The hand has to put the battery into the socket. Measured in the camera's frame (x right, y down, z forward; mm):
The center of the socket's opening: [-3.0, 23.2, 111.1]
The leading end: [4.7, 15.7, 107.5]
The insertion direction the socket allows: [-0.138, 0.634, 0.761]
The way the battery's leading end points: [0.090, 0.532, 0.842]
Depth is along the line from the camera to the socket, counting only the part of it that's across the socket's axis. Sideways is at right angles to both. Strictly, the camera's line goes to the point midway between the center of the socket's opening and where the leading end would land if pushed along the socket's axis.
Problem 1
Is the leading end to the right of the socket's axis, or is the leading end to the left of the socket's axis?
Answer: Right

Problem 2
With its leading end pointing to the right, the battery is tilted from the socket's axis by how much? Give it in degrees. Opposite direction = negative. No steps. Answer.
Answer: 10.7

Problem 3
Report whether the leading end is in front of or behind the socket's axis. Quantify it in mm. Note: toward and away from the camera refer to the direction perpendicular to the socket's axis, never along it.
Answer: Behind, 4.9 mm

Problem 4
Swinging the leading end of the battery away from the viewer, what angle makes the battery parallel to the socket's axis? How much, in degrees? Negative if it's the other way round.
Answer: -10.7
